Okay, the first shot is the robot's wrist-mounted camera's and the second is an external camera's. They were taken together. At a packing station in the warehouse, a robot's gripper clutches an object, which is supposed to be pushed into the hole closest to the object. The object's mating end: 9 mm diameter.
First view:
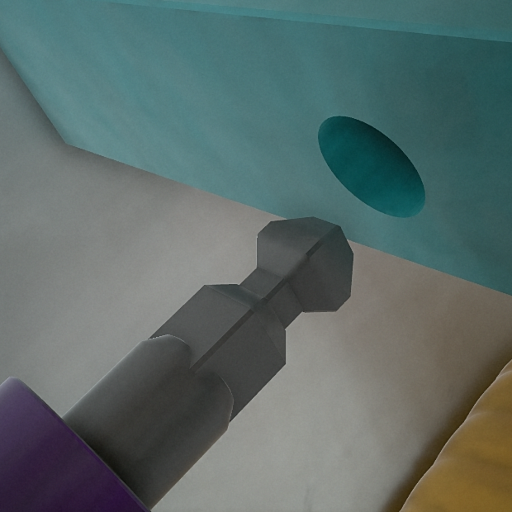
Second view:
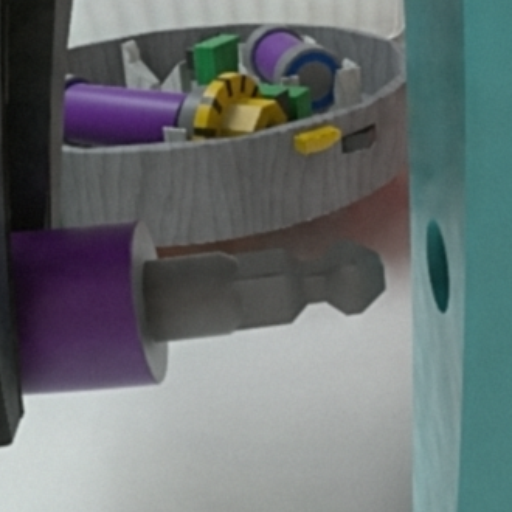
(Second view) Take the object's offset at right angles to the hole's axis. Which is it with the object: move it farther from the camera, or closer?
Move it farther from the camera, 1.5 mm.
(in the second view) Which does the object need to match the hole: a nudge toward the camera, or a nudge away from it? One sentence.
It needs a nudge away from the camera.
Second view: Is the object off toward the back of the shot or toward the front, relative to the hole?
Toward the front
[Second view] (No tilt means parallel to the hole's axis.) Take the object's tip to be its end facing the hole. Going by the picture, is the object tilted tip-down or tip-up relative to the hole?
tip-up
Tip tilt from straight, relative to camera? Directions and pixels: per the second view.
2° toward the camera.
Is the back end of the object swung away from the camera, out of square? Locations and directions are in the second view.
Yes
